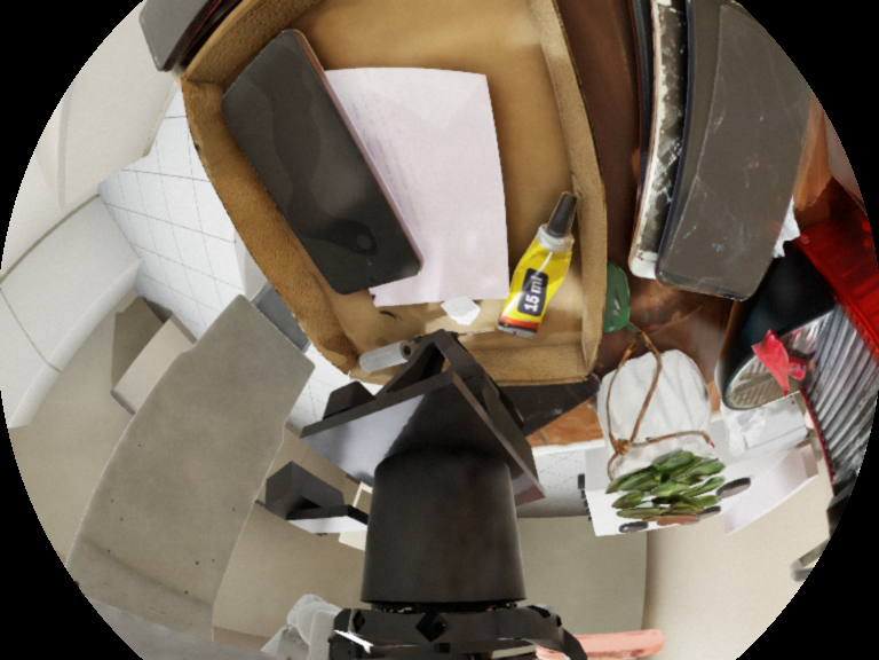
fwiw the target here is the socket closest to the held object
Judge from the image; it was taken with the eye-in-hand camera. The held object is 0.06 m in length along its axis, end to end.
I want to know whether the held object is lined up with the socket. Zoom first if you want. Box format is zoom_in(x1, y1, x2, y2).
zoom_in(370, 300, 490, 420)
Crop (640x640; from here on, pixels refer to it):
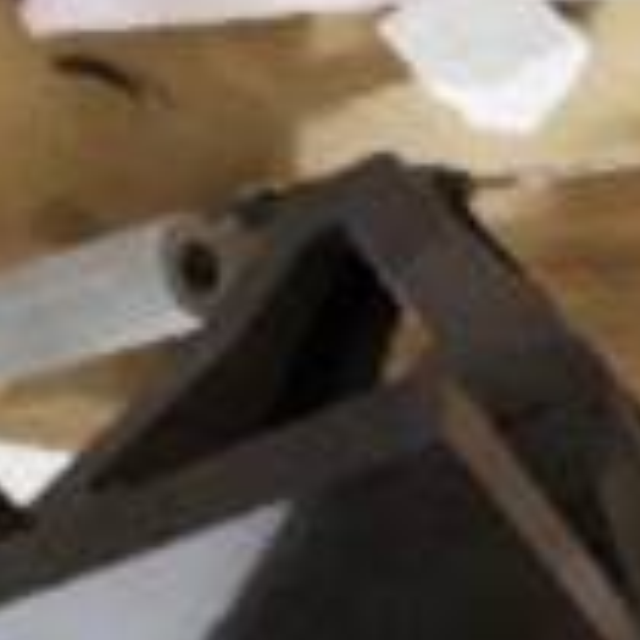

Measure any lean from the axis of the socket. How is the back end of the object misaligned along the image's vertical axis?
Tilted down

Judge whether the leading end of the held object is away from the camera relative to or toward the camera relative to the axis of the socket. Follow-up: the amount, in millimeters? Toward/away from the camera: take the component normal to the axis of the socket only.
Away, 7.6 mm

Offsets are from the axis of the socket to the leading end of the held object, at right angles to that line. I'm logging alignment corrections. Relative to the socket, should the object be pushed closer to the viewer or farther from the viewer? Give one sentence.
It should be pushed closer to the viewer.

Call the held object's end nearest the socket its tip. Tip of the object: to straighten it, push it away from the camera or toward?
Toward
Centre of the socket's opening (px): [199, 266]
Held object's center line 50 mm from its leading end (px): [584, 167]
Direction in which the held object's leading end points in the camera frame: [-0.79, 0.12, 0.60]
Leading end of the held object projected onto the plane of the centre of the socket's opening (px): [222, 221]
